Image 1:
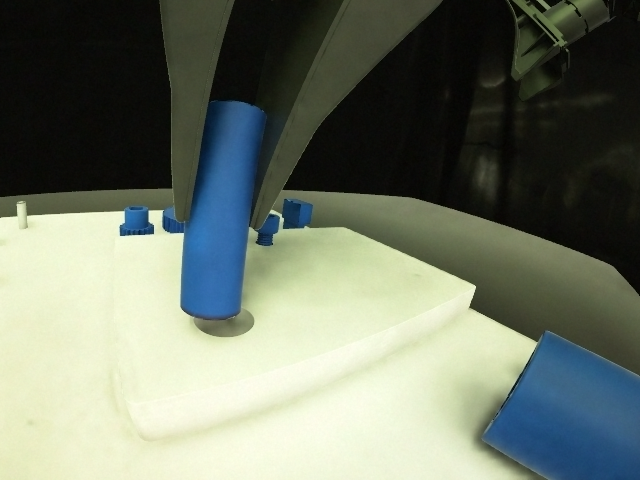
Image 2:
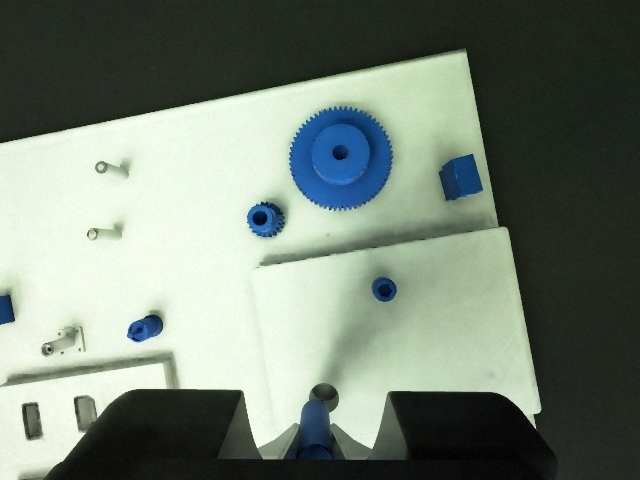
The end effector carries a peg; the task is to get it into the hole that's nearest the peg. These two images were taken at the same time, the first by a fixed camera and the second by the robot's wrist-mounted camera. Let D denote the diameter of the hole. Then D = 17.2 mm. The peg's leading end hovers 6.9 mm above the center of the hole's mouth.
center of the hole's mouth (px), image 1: [224, 318]
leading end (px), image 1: [210, 308]
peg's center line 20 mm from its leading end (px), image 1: [216, 229]
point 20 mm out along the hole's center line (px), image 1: [226, 252]
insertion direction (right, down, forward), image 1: [-0.16, 0.95, 0.28]
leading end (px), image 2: [315, 414]
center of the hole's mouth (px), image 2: [324, 398]
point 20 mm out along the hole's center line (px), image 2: [322, 418]
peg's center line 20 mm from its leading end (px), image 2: [314, 431]
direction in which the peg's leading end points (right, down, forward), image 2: [-0.01, 0.17, 0.99]
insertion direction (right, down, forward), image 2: [0.06, 0.02, 1.00]
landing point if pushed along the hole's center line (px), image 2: [316, 407]
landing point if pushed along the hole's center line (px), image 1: [210, 330]
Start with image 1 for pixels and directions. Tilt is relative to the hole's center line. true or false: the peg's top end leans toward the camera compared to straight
false
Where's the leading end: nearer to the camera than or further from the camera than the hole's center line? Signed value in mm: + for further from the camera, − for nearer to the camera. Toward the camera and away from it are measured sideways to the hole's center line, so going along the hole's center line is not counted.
-6.0
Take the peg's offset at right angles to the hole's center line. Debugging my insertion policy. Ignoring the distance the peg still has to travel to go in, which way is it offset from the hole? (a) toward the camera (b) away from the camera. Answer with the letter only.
a
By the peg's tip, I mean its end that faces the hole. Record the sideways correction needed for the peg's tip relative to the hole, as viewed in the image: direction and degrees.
Right, 3°
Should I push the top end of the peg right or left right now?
Left
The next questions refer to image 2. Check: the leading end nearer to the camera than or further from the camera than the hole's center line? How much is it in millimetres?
5.8 mm further
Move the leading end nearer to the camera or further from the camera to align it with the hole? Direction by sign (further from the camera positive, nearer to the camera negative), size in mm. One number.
-5.8
